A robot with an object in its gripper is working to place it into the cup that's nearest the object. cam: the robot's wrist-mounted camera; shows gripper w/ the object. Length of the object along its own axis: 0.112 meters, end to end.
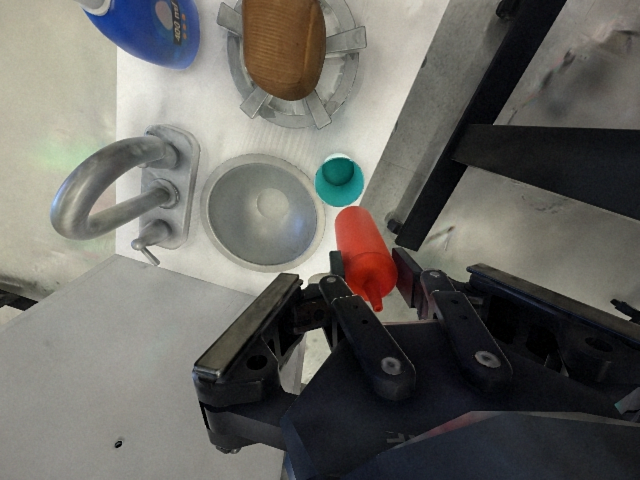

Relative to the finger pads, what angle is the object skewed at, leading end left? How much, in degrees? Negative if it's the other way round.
-1

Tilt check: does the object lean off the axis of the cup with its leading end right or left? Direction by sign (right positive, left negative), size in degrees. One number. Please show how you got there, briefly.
Leading end at (353, 223)
50 mm back along its center line: (361, 250)
If it were straight, that would be at (358, 249)
The difference has a component of 2.7 px right
At about 1.4 px/mm, that's 2.7 / 1.4 = 1.9 mm
Its tail end leans asin(1.9 / 50) = 2° that way, so its leading end points left
Answer: -2

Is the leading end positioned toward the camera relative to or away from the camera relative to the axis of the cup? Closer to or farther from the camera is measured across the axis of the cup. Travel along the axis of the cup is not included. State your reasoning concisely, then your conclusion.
Leading end at (353, 223), cup at (339, 183)
Gap along the axis ≈ 34.5 mm
Pushed straight in, it lands at (351, 210)
Its miss has a component of 29.1 px away from the camera
Scale that way ≈ 0.98 px/mm
Offset = 29.1 / 0.98 = 29.7 mm
Answer: away

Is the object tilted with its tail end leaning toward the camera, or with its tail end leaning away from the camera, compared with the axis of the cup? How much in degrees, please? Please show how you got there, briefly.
If it were straight, the object would be seen about 22° from end-on
It's seen about 24° from end-on
Its tail end leans 24 - 22 = 2° away from the camera, so its leading end points toward the camera
Answer: 2° away

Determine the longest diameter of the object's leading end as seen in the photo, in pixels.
38

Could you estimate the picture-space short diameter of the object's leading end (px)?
35

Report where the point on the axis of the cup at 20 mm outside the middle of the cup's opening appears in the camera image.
(339, 188)

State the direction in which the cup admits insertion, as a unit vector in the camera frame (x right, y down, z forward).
[0.04, -0.43, 0.90]

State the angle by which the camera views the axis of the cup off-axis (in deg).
13

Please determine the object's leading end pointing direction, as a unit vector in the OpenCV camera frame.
[0.00, -0.45, 0.89]

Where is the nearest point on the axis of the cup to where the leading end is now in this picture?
(340, 192)
